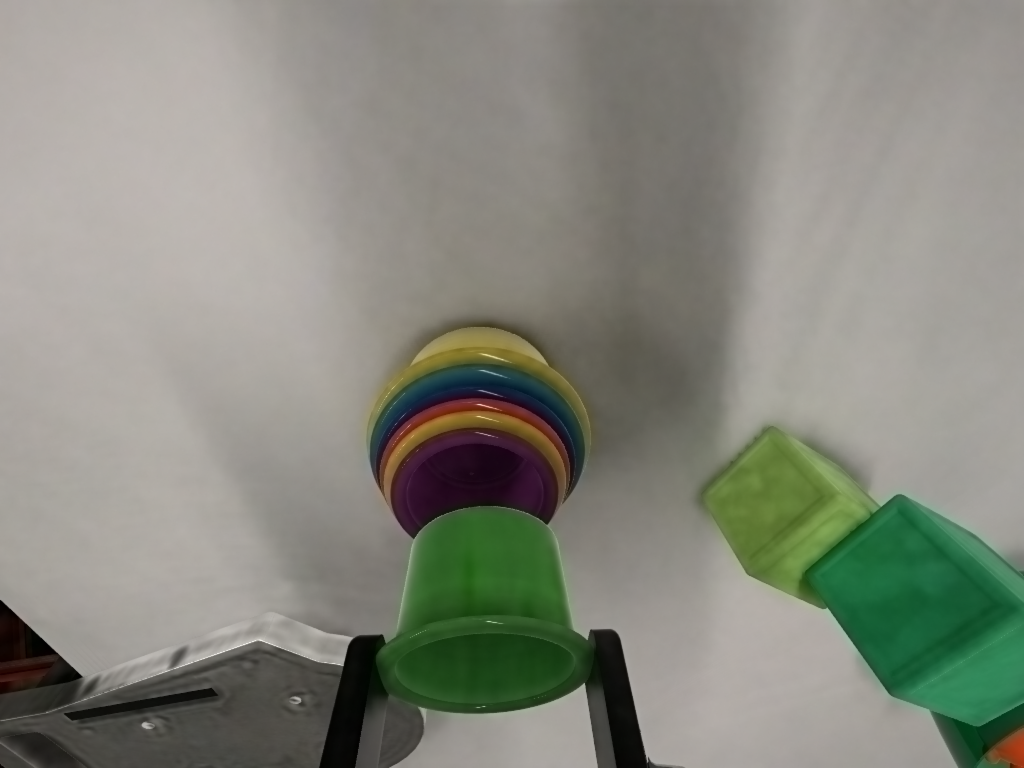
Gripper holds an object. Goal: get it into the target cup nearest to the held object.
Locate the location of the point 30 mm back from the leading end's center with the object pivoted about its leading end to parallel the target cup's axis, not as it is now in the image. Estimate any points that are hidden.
(486, 637)
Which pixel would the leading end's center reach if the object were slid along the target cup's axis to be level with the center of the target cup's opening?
(484, 497)
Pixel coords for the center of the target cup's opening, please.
(475, 501)
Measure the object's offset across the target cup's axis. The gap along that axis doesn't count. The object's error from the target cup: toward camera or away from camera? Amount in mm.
Toward camera, 1.7 mm.
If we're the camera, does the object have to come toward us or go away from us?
away from us
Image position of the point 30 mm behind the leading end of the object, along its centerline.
(486, 648)
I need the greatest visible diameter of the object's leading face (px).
138 px
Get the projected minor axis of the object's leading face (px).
79 px
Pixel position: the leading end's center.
(485, 545)
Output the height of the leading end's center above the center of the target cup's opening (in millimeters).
21.4 mm
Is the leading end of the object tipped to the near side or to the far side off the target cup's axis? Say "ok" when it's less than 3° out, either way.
near side
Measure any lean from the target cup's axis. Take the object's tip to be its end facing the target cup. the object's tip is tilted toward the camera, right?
yes
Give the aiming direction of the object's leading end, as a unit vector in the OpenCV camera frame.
[-0.05, -0.62, 0.78]
